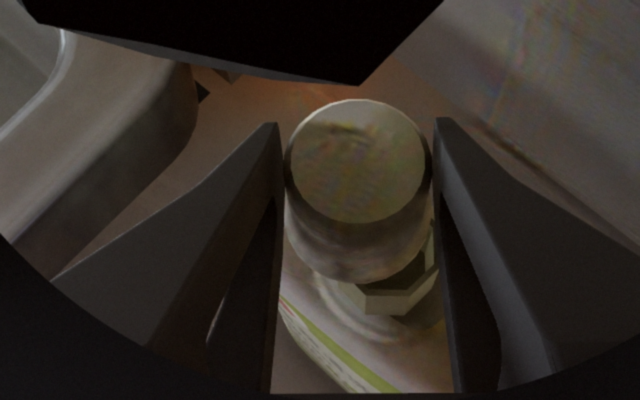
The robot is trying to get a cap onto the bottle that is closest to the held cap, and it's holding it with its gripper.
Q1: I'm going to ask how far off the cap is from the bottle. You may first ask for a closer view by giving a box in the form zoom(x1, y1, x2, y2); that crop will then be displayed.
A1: zoom(220, 90, 530, 400)
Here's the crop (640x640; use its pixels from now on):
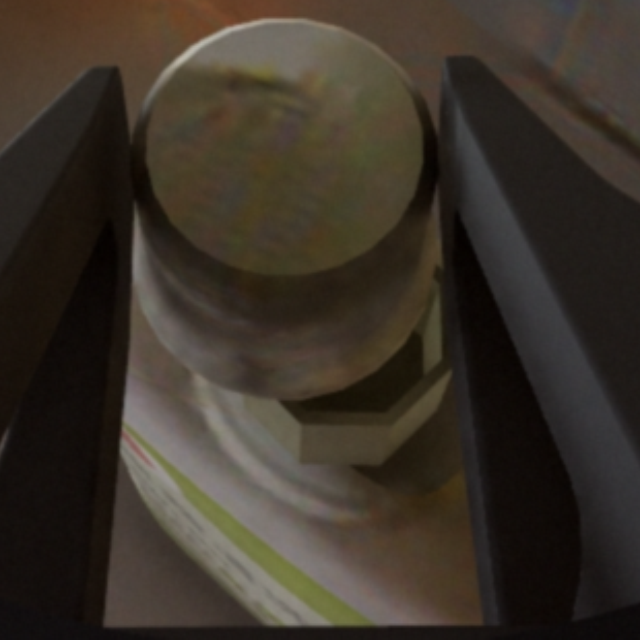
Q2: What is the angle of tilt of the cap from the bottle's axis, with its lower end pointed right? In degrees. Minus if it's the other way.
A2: -1
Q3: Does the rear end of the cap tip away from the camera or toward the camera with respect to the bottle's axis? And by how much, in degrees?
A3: away, 1 degree
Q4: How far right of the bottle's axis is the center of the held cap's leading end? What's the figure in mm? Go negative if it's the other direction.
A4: -7.0
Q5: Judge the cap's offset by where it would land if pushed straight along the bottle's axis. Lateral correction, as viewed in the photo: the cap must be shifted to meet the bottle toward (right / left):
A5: Right
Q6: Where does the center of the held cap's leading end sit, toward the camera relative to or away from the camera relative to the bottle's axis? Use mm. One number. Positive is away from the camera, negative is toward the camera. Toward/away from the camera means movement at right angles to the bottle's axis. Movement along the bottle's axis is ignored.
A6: 2.6
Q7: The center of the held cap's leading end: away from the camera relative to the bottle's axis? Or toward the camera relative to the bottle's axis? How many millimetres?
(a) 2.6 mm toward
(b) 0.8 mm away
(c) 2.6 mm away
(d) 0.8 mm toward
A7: c
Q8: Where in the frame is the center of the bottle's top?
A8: (346, 319)
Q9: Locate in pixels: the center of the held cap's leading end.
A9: (282, 253)
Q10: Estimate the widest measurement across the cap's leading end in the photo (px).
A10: 301 px
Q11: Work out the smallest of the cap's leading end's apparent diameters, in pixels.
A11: 282 px
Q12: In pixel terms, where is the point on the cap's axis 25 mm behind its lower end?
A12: (283, 152)
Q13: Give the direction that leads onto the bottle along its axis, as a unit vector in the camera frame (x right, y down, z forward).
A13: [0.05, 0.34, 0.94]
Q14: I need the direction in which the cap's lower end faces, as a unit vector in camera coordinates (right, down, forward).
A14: [0.04, 0.36, 0.93]
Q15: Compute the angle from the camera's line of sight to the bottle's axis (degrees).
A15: 17 degrees
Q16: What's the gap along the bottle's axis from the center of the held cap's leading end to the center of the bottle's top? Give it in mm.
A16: 12.7 mm
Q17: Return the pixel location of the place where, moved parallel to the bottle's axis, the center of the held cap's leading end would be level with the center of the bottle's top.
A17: (282, 292)
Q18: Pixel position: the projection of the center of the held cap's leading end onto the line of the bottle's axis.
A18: (351, 283)
